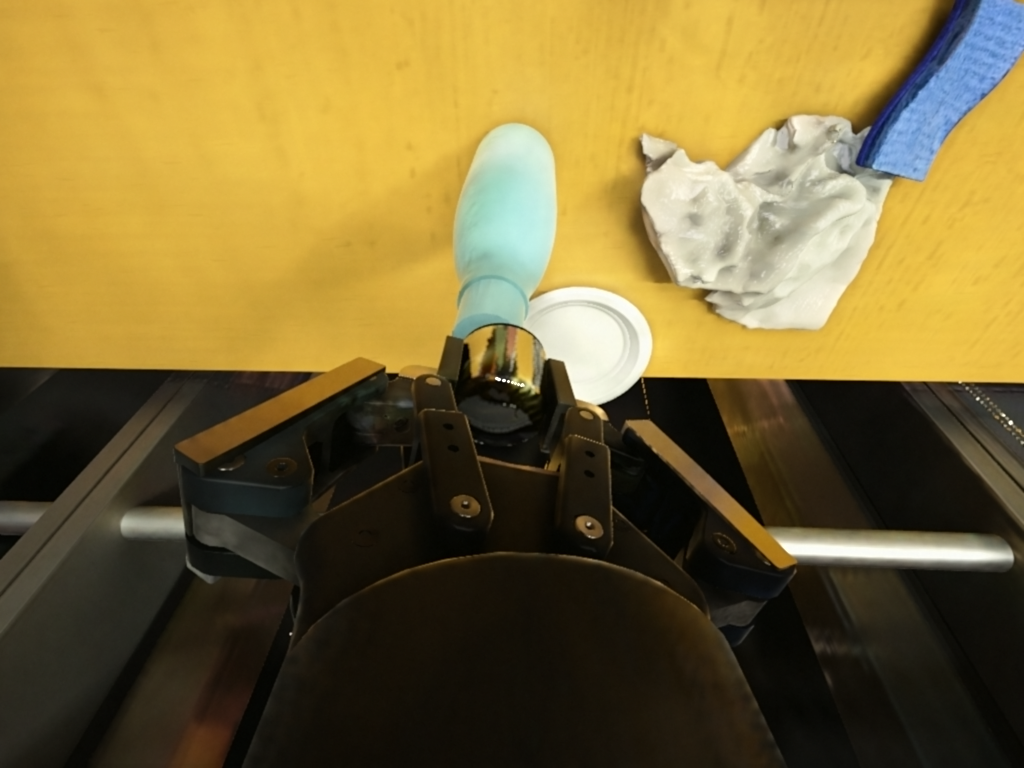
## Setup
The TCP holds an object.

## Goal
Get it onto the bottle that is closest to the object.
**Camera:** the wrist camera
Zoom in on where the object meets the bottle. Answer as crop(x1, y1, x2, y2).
crop(390, 280, 570, 460)
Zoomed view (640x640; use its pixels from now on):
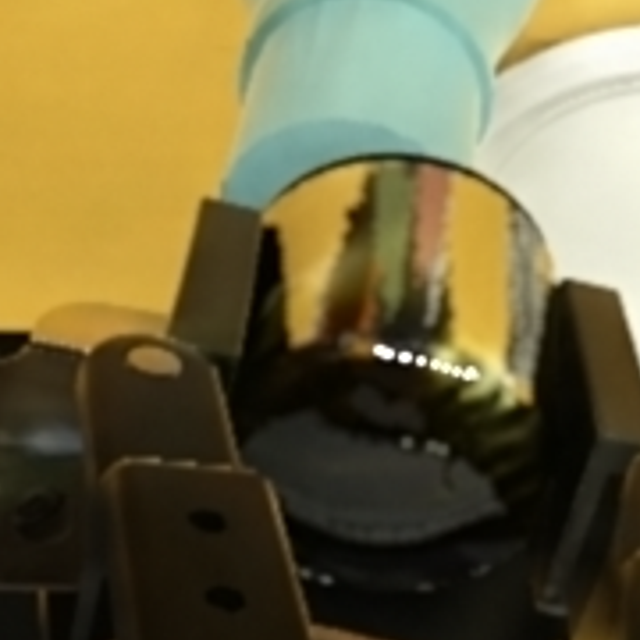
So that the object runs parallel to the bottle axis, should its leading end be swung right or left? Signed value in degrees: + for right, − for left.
0
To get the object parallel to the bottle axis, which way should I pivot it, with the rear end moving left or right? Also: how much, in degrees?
0°
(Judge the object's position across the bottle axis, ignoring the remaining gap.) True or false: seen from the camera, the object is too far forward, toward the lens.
True
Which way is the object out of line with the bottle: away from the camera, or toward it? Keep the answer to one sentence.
It is out of line toward the camera.
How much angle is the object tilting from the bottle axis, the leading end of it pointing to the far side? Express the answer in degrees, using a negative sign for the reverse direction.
0
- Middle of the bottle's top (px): (343, 227)
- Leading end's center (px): (399, 277)
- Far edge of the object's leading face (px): (382, 388)
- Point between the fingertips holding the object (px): (389, 318)
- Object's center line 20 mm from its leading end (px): (387, 391)
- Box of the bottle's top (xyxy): [217, 122, 470, 324]
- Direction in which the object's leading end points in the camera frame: [0.05, -0.66, 0.75]
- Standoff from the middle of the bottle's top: 14.2 mm
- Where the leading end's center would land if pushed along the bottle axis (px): (407, 206)
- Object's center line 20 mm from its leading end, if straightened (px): (387, 391)
